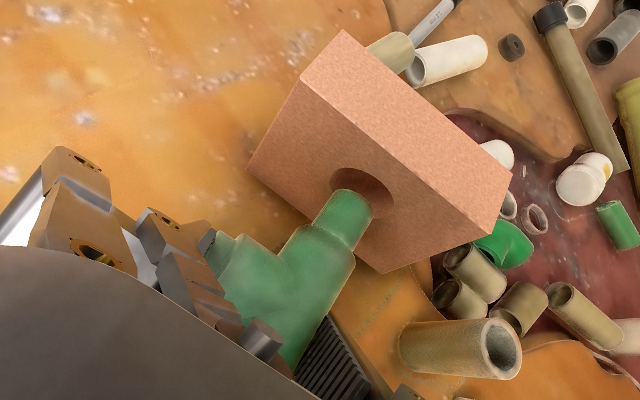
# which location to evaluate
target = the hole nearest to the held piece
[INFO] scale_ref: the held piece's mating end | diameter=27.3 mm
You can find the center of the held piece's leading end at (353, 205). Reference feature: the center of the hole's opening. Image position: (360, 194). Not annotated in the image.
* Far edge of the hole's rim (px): (350, 210)
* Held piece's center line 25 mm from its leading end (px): (324, 250)
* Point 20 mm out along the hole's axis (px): (338, 229)
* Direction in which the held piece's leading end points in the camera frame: [0.49, -0.70, 0.51]
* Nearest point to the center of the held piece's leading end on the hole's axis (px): (357, 199)
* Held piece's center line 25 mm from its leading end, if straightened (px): (325, 250)
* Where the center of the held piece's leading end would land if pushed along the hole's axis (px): (356, 199)
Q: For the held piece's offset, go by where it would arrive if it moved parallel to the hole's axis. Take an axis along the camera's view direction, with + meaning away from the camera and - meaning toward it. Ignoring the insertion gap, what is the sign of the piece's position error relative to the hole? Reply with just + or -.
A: +
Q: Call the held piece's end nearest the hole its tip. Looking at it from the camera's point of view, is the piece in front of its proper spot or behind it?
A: behind
